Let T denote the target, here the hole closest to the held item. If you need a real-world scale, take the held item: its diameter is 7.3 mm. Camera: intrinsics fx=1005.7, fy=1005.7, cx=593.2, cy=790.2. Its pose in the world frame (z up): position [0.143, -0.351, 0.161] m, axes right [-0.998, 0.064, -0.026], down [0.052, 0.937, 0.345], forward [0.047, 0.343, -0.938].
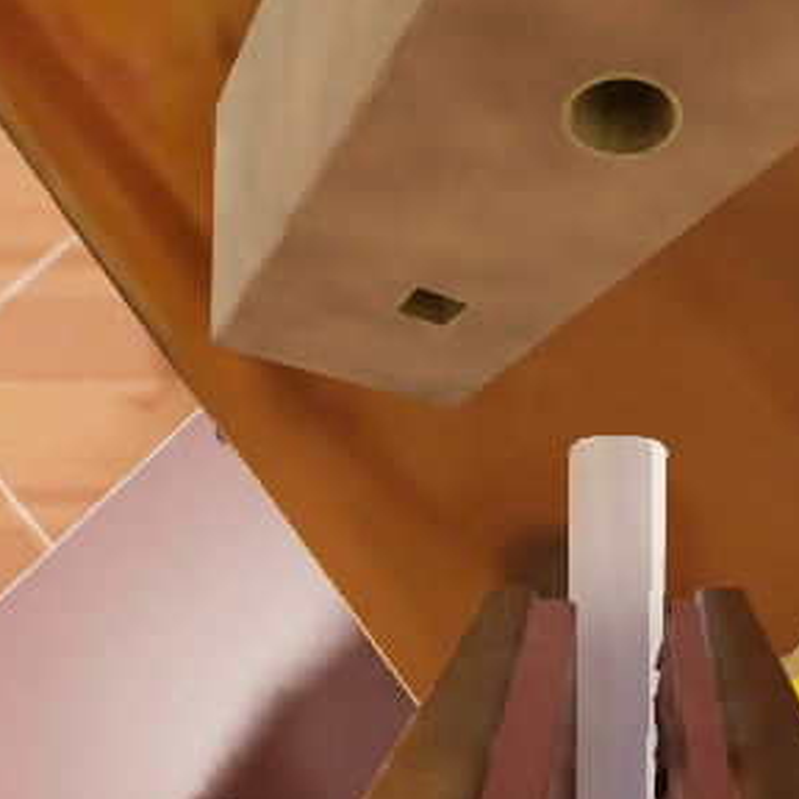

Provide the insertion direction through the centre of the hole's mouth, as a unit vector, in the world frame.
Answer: [-0.06, -0.92, -0.38]
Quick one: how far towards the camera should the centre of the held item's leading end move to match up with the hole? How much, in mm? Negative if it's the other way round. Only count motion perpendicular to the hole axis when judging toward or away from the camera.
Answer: -2
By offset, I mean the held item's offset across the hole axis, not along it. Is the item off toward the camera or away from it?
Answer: toward
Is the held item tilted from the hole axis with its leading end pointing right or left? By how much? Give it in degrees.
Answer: Right, 1°
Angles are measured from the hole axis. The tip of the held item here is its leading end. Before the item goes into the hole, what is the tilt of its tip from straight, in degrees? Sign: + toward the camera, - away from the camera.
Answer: +12°
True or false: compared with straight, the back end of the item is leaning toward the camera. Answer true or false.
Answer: false
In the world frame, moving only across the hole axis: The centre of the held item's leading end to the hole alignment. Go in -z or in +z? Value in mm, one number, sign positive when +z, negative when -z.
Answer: -1
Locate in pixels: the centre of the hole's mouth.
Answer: [622, 118]
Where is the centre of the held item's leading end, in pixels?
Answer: [618, 444]
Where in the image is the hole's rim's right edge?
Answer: [676, 118]
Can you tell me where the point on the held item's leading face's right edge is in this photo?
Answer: [666, 444]
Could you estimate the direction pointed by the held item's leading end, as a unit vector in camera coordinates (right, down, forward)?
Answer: [0.01, -0.99, -0.16]
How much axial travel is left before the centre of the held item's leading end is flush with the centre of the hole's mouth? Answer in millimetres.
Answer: 26 mm
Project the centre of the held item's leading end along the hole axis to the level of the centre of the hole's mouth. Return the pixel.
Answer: [619, 104]
